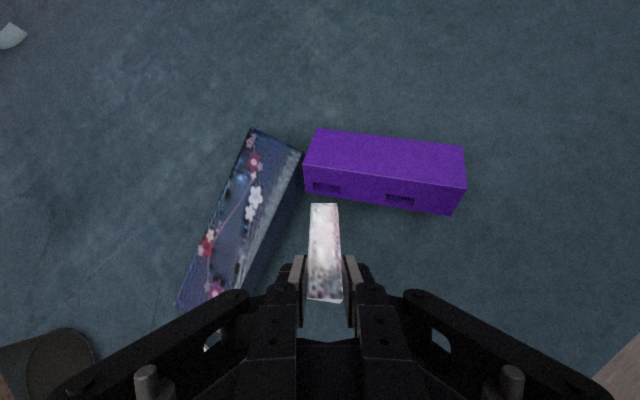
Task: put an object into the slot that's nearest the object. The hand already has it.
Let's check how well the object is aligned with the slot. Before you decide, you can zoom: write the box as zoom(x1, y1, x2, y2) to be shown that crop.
zoom(240, 140, 410, 310)
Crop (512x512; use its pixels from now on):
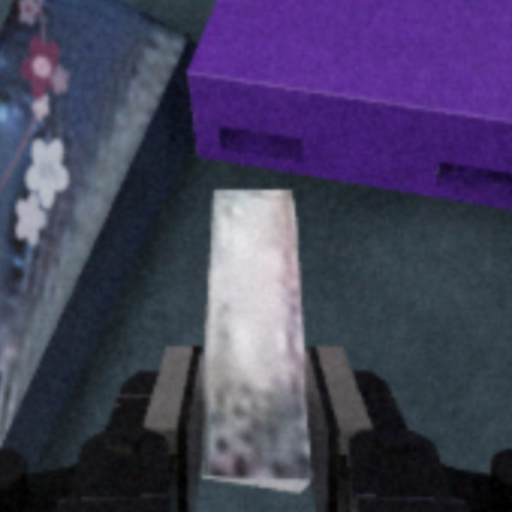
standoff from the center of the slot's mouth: 19.0 mm
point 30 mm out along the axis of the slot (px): [234, 232]

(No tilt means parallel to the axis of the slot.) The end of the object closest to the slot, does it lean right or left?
It leans left.

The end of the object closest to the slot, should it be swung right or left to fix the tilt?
It should be swung right.

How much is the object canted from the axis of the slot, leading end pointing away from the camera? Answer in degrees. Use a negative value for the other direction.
15.0
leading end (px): [253, 200]
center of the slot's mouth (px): [261, 144]
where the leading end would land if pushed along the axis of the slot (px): [269, 145]

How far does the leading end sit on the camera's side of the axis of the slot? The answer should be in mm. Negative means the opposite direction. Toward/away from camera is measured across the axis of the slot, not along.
0.5

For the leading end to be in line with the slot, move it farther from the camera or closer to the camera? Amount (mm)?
0.5 mm farther
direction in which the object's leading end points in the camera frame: [0.01, -0.63, 0.78]
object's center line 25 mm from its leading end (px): [253, 269]
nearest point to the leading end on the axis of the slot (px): [244, 198]

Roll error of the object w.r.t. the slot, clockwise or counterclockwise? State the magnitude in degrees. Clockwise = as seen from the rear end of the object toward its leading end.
0.7° counterclockwise
